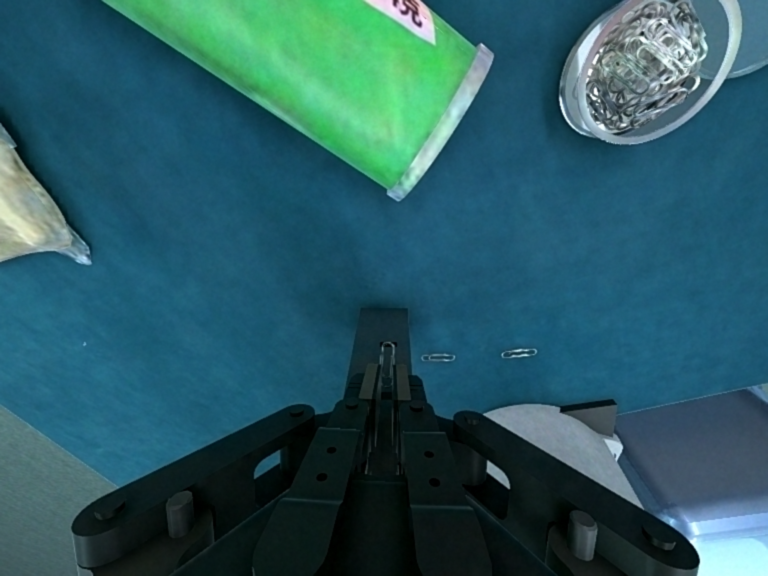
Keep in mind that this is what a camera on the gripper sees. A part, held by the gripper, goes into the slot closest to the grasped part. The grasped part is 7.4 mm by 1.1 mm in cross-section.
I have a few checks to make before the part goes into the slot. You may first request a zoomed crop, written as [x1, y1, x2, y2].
[320, 330, 420, 430]
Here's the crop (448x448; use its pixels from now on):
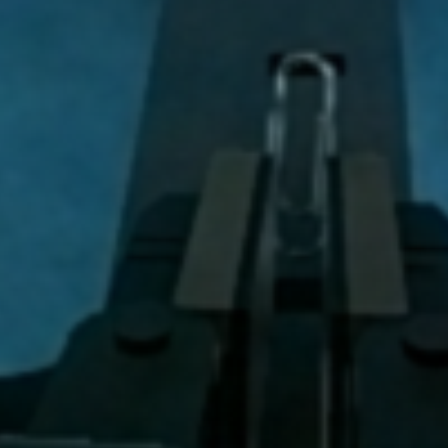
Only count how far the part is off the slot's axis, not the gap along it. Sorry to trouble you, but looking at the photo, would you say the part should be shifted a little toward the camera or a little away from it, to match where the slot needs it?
toward
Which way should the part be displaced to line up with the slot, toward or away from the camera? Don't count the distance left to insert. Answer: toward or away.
toward
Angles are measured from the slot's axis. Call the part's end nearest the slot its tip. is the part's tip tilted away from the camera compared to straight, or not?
no
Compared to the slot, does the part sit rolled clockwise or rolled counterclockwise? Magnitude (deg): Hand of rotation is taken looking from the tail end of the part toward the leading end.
clockwise, 7 degrees
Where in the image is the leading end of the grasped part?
(299, 258)
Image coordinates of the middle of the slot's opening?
(298, 294)
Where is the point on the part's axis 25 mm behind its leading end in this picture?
(302, 77)
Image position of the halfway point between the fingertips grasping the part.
(297, 264)
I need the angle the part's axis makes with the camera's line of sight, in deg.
49 degrees
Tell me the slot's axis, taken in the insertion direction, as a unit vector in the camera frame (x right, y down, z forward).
[0.00, 0.88, 0.48]
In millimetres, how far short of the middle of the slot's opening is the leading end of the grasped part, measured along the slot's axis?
4.1 mm
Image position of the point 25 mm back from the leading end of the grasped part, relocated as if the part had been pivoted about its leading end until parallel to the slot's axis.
(299, 91)
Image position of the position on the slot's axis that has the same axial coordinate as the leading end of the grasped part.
(298, 269)
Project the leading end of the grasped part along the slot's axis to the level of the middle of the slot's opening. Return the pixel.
(299, 283)
